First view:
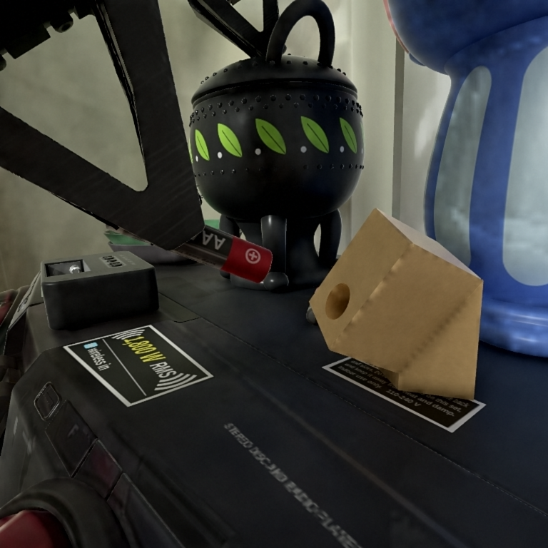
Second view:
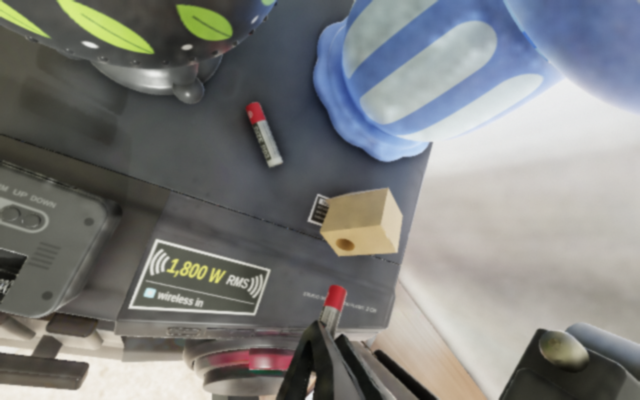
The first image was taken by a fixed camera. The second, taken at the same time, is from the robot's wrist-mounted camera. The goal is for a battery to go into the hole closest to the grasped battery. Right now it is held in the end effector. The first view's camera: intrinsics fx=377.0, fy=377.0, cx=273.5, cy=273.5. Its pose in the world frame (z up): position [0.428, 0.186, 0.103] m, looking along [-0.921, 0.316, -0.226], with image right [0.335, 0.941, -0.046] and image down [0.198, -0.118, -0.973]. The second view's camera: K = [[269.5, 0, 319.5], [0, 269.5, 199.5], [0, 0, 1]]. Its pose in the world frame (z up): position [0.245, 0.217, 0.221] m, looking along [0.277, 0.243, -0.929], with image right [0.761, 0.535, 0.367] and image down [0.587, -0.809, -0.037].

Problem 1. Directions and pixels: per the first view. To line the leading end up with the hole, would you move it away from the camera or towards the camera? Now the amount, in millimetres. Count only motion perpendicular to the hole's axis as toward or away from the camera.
Away, 3.5 mm
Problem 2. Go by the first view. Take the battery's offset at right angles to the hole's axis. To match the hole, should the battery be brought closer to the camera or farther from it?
Farther
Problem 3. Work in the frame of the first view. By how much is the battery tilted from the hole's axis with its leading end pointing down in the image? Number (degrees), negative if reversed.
-1
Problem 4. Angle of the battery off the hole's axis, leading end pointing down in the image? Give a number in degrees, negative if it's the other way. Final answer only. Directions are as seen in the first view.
-1
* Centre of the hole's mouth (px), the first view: (337, 301)
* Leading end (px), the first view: (268, 268)
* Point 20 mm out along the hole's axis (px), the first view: (286, 280)
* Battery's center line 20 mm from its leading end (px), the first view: (204, 244)
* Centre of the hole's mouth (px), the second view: (345, 244)
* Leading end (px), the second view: (339, 287)
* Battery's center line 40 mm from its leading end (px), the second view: (315, 363)
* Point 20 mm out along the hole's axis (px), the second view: (336, 272)
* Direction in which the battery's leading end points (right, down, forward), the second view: [0.33, -0.70, 0.63]
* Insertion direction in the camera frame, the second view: [0.30, -0.70, 0.65]
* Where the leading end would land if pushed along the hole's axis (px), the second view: (350, 246)
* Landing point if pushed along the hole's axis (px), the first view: (344, 299)
